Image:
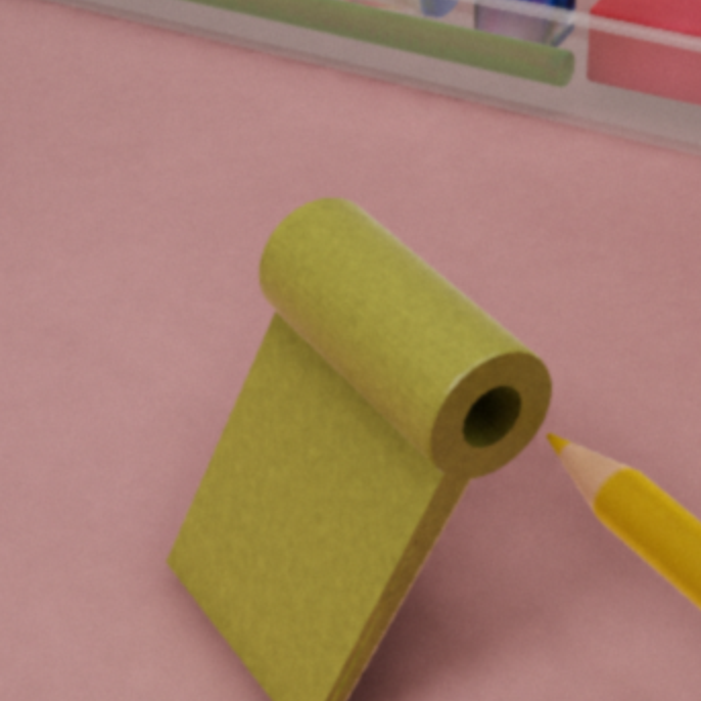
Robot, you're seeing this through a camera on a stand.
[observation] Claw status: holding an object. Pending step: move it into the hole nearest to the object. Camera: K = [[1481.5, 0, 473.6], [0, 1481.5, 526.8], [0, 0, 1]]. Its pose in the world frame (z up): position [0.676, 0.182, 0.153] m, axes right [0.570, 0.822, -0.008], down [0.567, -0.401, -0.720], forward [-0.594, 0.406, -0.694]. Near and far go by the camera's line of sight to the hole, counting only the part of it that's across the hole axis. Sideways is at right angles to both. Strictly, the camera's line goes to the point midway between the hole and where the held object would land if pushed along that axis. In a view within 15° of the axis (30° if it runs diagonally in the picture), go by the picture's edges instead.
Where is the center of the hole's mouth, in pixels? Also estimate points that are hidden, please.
(492, 417)
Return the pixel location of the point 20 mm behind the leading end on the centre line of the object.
(655, 527)
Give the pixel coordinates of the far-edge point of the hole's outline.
(509, 431)
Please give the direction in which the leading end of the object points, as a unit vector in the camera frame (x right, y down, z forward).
[-0.58, -0.56, 0.59]
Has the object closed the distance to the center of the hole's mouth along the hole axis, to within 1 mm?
yes
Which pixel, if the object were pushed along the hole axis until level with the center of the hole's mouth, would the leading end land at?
(546, 433)
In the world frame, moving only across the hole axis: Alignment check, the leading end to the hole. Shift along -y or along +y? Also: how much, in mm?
-y, 8.1 mm
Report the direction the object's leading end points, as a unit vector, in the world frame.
[-1.00, -0.01, -0.01]
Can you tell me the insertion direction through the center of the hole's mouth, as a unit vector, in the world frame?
[-1.00, 0.00, 0.00]
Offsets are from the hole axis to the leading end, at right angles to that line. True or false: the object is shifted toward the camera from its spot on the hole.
False
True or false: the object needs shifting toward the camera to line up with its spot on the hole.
True
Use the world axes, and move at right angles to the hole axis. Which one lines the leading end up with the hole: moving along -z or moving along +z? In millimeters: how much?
+z, 6.6 mm
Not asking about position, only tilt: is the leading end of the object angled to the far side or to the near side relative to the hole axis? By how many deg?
0°
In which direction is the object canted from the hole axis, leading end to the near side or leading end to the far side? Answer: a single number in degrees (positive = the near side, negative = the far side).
0
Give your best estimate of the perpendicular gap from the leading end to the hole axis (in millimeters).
10.4 mm
